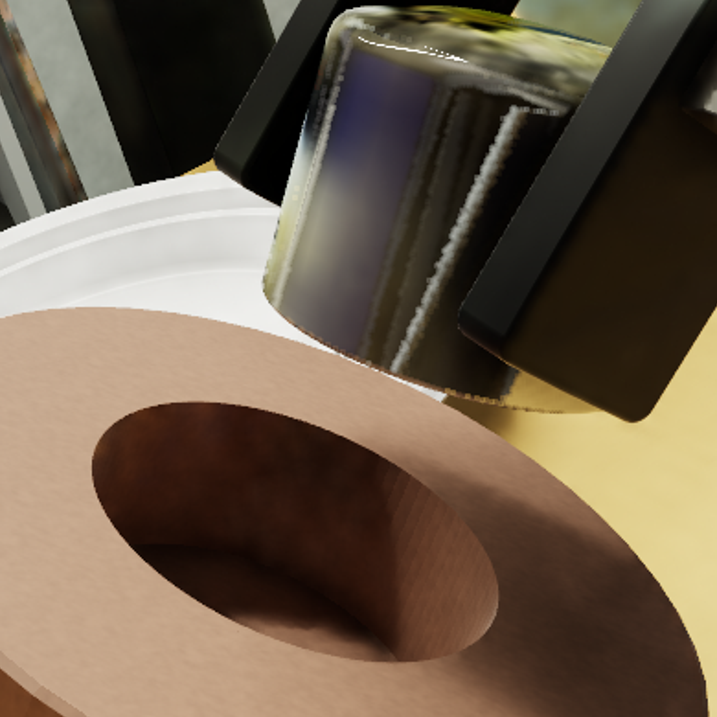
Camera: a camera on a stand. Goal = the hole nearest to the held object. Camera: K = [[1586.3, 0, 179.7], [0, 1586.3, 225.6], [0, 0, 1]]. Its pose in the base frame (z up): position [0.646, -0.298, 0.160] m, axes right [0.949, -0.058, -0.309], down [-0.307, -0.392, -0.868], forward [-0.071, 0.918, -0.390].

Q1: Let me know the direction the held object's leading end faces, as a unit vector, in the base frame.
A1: [-0.52, -0.12, -0.84]
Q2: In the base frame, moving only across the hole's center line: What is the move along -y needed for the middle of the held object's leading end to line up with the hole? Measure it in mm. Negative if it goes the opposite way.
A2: 7.2
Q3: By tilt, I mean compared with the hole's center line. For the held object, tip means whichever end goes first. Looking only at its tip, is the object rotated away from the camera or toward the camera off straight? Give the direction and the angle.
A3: Toward the camera, 5.4°
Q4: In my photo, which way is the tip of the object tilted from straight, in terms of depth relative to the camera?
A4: Toward the camera
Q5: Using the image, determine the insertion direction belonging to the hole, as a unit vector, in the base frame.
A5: [-0.58, 0.00, -0.81]
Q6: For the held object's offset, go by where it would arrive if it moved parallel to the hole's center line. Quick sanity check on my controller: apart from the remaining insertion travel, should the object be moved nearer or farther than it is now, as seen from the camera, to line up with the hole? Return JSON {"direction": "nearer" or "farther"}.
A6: {"direction": "nearer"}
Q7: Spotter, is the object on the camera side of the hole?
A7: No
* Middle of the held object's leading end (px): x=443, y=335
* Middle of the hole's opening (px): x=296, y=518
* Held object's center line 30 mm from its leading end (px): x=525, y=53
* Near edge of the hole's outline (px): x=246, y=627
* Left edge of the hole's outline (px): x=103, y=433
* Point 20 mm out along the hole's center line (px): x=363, y=351
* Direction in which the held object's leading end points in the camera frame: [-0.23, 0.94, 0.25]
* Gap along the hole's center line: 20.8 mm
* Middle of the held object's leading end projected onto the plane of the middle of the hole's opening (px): x=373, y=501
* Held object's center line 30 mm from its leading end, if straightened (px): x=555, y=67
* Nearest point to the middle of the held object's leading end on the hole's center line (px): x=366, y=344
